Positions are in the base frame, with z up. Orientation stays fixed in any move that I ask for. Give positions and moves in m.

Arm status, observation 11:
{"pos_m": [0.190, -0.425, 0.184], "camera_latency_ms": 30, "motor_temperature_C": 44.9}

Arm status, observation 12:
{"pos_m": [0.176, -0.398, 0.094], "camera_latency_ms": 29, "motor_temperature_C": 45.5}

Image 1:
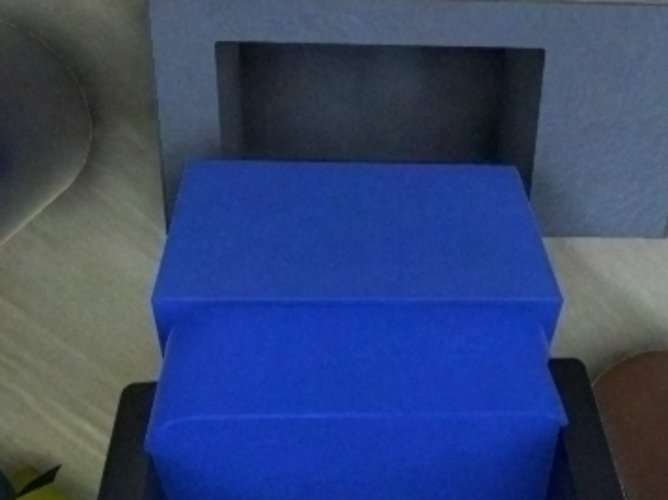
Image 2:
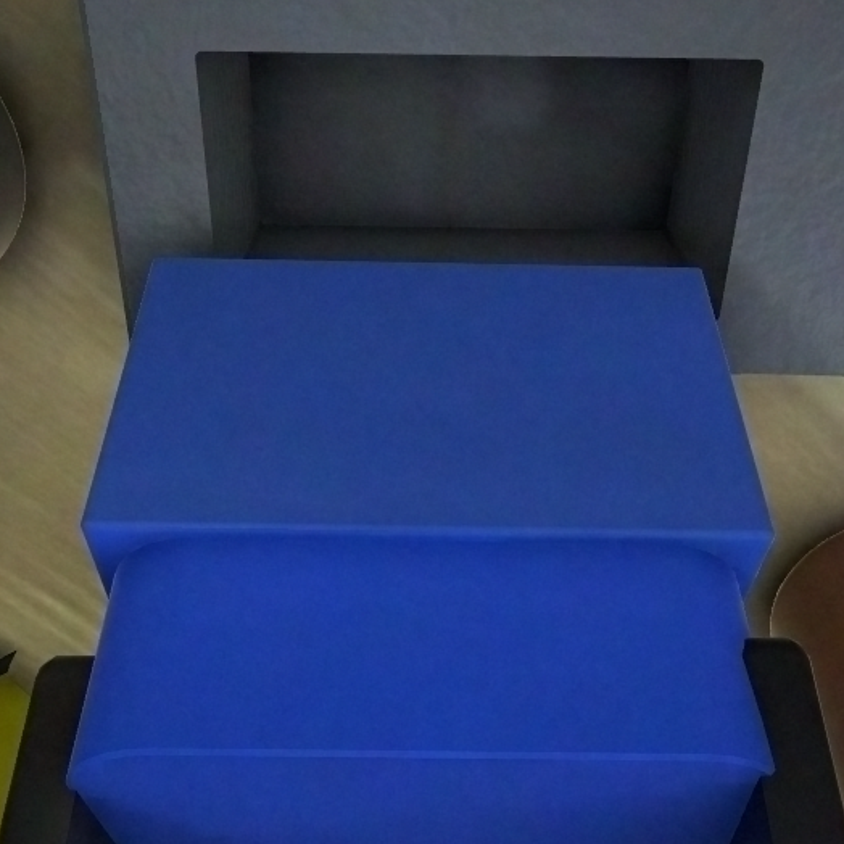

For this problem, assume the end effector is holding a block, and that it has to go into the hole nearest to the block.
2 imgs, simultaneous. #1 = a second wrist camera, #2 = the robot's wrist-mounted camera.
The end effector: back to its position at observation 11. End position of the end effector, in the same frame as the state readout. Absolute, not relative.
[0.190, -0.425, 0.184]
